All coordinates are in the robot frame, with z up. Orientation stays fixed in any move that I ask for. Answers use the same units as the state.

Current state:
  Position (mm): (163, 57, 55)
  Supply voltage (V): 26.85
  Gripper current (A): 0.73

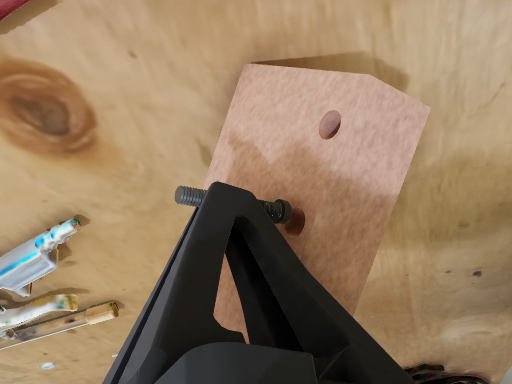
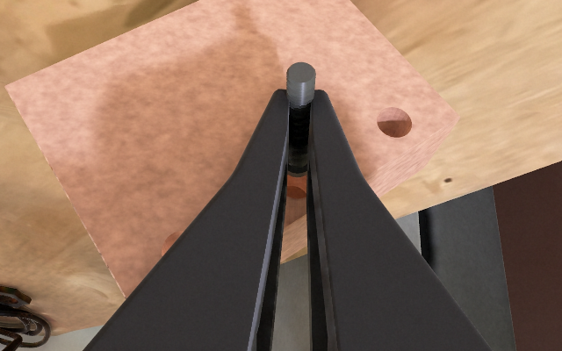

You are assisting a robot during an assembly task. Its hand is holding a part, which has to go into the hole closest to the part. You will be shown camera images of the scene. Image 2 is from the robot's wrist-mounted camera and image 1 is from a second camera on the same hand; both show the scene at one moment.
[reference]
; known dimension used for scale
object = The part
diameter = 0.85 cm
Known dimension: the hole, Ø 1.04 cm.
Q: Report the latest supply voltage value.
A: 26.85 V

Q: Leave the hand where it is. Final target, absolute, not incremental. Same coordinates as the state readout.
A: (163, 57, 55)
